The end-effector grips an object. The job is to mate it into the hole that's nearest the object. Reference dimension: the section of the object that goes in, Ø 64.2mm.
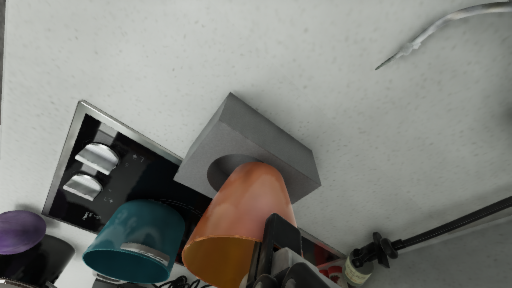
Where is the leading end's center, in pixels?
(257, 181)
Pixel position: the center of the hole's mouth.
(240, 179)
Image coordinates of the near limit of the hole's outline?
(241, 154)
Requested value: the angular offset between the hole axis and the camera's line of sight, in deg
48
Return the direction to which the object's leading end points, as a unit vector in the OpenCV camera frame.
[0.13, -0.57, 0.81]
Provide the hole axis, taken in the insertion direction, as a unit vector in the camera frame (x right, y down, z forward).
[0.05, -0.60, 0.80]
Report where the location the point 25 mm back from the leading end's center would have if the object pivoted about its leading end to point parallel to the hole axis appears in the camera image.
(256, 203)
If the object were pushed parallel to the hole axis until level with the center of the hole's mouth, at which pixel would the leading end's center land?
(257, 179)
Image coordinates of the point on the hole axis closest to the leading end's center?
(239, 181)
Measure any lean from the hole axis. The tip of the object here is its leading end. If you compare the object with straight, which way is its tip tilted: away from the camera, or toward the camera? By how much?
Away from the camera, 2 degrees
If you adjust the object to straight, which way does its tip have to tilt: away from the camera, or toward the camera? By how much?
Toward the camera, 2 degrees
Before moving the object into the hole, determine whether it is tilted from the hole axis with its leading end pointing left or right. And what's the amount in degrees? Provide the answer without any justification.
5° right
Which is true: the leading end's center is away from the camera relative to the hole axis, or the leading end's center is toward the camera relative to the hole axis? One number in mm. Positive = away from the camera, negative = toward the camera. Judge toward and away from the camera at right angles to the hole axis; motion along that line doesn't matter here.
-3.0
